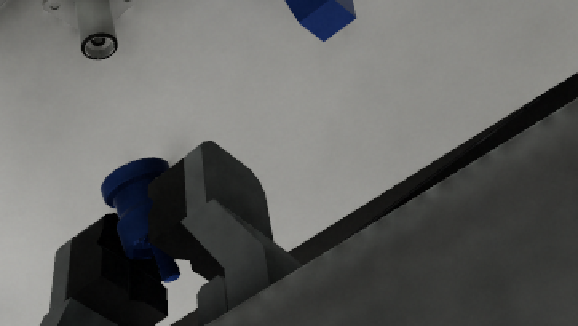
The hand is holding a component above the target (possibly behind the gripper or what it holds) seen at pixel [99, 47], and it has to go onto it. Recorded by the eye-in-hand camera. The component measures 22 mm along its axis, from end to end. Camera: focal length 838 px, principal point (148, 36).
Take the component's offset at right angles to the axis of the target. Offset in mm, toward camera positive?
-5 mm
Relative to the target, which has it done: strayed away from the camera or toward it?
away
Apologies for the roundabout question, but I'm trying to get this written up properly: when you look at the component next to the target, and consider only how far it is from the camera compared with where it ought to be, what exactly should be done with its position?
Move it closer to the camera
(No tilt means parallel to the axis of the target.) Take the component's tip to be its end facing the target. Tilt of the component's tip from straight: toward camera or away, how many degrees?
Toward, 12°
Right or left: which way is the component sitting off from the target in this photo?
right
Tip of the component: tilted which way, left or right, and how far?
10° to the left
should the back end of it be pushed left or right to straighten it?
left
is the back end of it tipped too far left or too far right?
right
